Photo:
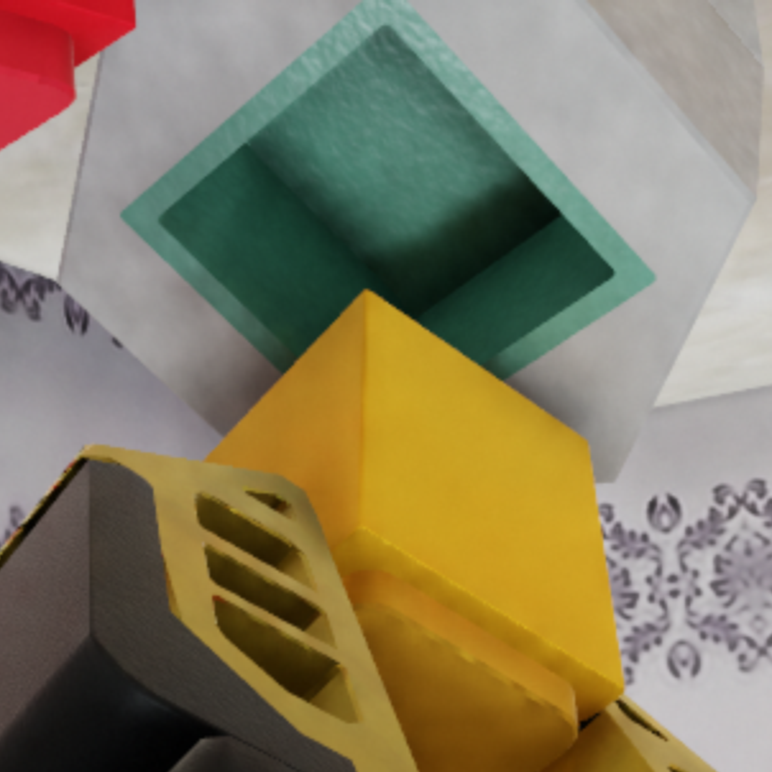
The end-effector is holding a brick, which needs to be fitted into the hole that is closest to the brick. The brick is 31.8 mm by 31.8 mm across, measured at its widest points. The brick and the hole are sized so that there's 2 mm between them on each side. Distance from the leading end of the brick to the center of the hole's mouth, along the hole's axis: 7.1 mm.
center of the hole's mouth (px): (381, 246)
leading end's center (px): (388, 457)
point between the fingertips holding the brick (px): (391, 598)
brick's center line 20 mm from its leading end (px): (387, 577)
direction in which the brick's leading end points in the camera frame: [0.02, -0.61, 0.79]
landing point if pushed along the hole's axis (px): (400, 420)
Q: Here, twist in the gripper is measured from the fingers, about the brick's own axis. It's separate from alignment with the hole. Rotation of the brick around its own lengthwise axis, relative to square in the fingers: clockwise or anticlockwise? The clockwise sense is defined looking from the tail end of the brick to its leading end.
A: clockwise
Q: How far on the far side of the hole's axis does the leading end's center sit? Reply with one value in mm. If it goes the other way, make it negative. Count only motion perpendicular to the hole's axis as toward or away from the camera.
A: 21.2
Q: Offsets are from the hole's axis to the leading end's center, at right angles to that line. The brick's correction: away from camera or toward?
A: Toward the camera.
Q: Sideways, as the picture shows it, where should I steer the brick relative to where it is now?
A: Further left
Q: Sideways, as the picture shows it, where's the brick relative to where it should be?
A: Too far right
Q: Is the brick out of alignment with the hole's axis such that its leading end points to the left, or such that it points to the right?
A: left
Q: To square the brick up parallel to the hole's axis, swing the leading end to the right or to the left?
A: right
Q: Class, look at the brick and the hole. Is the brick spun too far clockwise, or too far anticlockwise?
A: anticlockwise
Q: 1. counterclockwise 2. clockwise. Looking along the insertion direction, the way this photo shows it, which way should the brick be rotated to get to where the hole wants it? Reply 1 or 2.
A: 2
